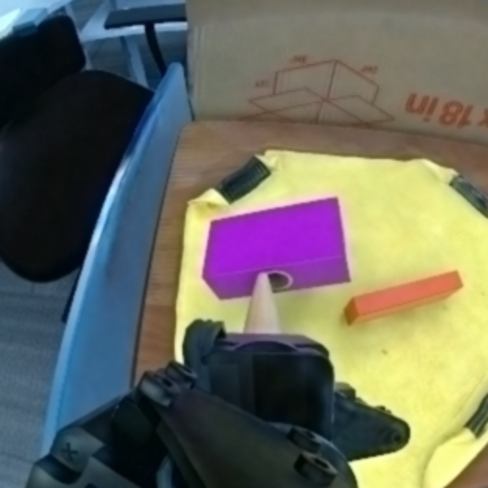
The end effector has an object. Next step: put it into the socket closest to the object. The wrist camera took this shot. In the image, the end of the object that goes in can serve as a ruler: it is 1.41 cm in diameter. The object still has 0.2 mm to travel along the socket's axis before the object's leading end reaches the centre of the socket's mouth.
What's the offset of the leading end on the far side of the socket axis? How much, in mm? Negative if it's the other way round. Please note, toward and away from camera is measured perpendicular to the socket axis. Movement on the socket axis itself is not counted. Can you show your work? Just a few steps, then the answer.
Leading end at (262, 272), socket at (275, 280)
Gap along the axis ≈ 0.2 mm
Pushed straight in, it lands at (262, 271)
Its miss has a component of 8.6 px closer to the camera
Scale that way ≈ 1.08 px/mm
Offset = 8.6 / 1.08 = 8.0 mm
Answer: -8.0
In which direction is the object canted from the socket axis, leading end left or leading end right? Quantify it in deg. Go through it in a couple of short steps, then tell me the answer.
Leading end at (262, 272)
20 mm back along its center line: (261, 310)
If it were straight, that would be at (261, 306)
The difference has a component of 0.0 px left
At about 2.04 px/mm, that's 0.0 / 2.04 = 0.0 mm
Its rear end leans asin(0.0 / 20) = 0° that way
Answer: 0°
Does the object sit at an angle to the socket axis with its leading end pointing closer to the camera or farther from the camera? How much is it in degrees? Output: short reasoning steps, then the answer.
If it were straight, the object would be seen about 55° from end-on
It's seen about 73° from end-on
Its rear end leans 73 - 55 = 18° farther from the camera, so its leading end points closer to the camera
Answer: Closer, 18°
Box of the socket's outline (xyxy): [261, 272, 289, 288]
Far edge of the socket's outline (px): (275, 288)
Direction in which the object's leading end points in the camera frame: [0.02, -0.95, 0.32]
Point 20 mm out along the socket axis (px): (274, 314)
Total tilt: 18°
